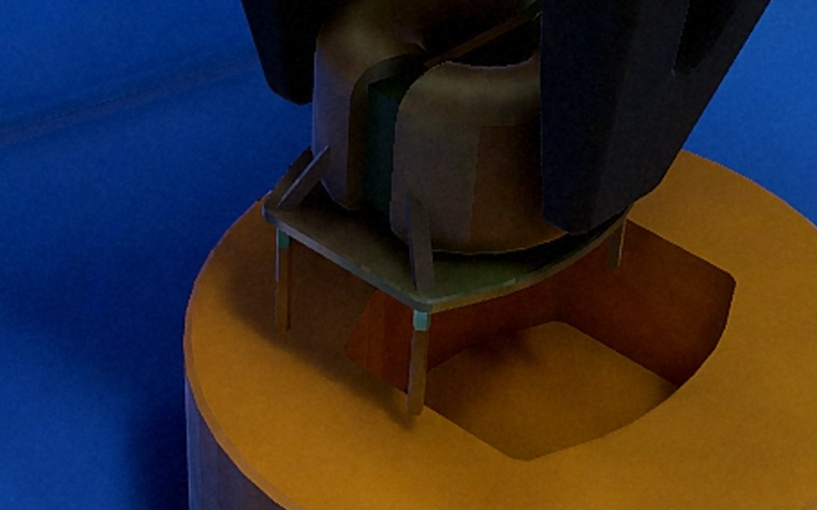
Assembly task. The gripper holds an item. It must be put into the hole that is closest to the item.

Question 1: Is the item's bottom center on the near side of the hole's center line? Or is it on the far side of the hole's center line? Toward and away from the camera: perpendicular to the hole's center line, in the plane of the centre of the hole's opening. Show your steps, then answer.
Bottom at (455, 295), hole at (550, 313)
Gap along the axis ≈ 2.0 mm
Pushed straight in, it lands at (453, 312)
Its miss has a component of 5.9 px to the near side
Scale that way ≈ 6.93 px/mm
Offset = 5.9 / 6.93 = 0.9 mm
=> near side

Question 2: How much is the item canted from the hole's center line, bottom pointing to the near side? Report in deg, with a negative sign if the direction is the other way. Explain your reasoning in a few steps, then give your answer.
Bottom at (455, 295)
20 mm back along its center line: (471, 117)
If it were straight, that would be at (468, 119)
The difference has a component of 2.1 px to the far side
At about 6.47 px/mm, that's 2.1 / 6.47 = 0.3 mm
Its upper end leans asin(0.3 / 20) = 1° that way, so its bottom points to the near side
=> 1
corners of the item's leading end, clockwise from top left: (270, 328), (488, 192), (621, 266), (414, 418)
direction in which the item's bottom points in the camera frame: [-0.17, 0.84, 0.52]
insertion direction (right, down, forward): [-0.16, 0.83, 0.54]
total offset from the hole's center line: 9.0 mm
